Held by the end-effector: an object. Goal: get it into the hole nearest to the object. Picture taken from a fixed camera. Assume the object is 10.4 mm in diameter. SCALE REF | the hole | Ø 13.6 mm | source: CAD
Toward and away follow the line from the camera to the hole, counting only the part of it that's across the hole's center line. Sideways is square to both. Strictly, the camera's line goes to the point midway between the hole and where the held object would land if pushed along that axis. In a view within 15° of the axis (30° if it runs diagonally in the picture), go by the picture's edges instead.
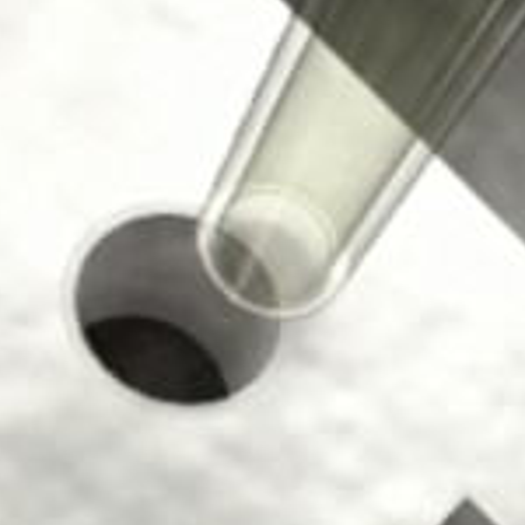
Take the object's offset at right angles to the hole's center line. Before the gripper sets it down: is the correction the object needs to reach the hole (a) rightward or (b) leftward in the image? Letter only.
b
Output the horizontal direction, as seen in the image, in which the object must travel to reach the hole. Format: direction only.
left
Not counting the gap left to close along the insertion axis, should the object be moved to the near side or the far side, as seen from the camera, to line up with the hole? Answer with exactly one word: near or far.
near
